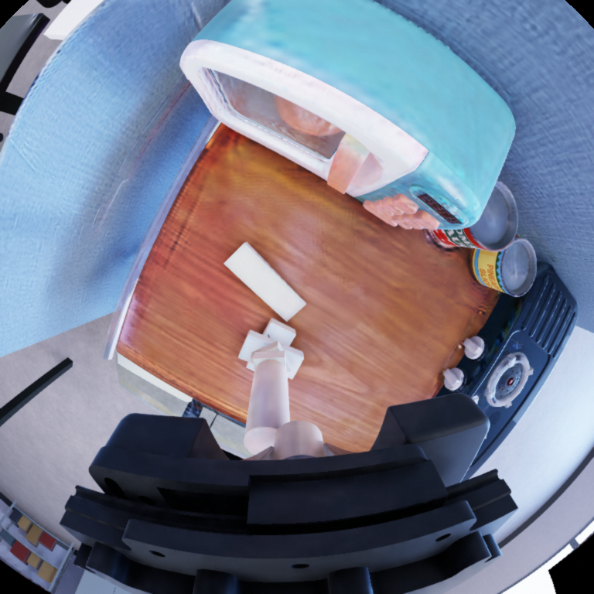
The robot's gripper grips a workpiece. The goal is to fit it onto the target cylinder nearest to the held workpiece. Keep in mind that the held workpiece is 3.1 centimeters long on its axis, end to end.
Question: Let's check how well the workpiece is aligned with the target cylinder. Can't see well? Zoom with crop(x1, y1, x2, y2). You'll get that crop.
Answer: crop(180, 360, 390, 570)
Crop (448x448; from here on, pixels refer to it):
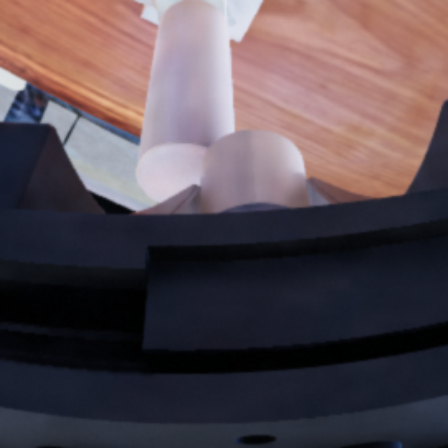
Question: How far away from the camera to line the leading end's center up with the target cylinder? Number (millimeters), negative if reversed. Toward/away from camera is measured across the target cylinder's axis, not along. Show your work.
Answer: Leading end at (252, 167), target cylinder at (186, 179)
Gap along the axis ≈ 1.9 mm
Pushed straight on, it lands at (251, 163)
Its miss has a component of 16.6 px toward the camera
Scale that way ≈ 2.35 px/mm
Offset = 16.6 / 2.35 = 7.1 mm
Final answer: 7.1
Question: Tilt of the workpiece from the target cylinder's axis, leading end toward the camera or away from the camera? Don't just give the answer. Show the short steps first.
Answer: If it were straight, the workpiece would be seen about 44° from end-on
It's seen about 40° from end-on
Its rear end leans 44 - 40 = 4° toward the camera, so its leading end points away from the camera
Final answer: away
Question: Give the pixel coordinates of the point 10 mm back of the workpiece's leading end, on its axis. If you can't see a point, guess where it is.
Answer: (253, 189)
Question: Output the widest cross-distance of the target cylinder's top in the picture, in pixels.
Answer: 102
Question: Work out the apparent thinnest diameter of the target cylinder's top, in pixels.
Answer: 69
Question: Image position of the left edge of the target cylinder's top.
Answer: (135, 176)
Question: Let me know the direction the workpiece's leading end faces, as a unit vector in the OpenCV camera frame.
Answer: [-0.03, -0.18, 0.98]
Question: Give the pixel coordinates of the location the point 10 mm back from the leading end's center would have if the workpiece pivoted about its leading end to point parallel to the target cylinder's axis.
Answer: (253, 191)
